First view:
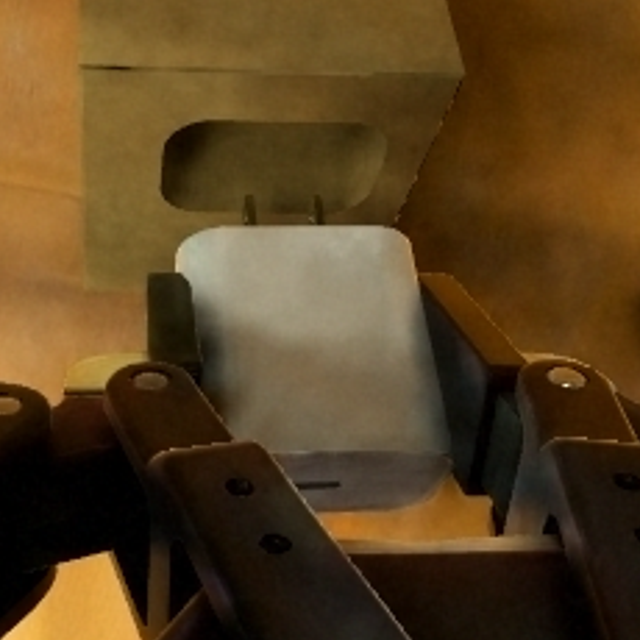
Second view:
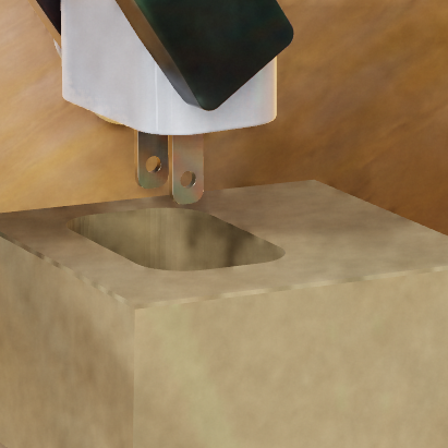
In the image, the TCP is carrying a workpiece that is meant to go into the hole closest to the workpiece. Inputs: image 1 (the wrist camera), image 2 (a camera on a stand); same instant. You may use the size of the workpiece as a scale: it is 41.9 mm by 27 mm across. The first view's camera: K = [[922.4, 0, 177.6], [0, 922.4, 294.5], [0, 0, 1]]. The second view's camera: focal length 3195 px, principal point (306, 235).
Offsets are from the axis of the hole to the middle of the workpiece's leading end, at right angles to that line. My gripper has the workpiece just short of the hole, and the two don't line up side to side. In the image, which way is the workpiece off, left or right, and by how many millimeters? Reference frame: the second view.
Left, 1.1 mm

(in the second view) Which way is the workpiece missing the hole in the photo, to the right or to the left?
It's missing it to the left.

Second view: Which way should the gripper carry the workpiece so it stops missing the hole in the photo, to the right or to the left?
It should carry it to the right.
